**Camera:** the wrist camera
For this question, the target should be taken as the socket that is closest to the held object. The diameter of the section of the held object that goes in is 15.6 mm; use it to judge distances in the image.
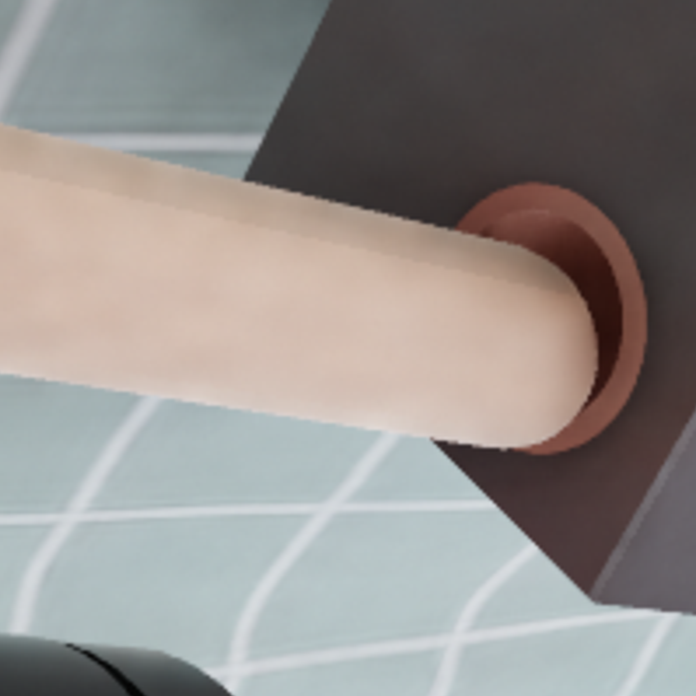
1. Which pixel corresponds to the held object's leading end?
(518, 348)
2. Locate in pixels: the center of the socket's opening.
(532, 316)
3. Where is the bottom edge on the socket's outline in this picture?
(524, 424)
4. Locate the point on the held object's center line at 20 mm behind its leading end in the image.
(364, 318)
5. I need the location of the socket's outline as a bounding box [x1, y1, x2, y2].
[449, 209, 622, 425]
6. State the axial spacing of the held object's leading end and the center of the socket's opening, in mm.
2.0 mm
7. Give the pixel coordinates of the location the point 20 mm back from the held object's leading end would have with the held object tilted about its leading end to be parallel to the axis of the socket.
(319, 315)
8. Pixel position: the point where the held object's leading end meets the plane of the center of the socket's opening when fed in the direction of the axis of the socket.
(537, 351)
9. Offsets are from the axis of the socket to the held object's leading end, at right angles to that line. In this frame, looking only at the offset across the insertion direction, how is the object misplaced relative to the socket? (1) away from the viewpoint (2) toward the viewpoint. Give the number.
2
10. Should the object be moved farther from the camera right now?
Yes
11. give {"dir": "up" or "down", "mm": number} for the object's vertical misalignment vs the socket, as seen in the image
{"dir": "down", "mm": 2.6}
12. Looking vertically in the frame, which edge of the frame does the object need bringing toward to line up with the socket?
The top edge
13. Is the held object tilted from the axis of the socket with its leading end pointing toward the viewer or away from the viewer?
Away
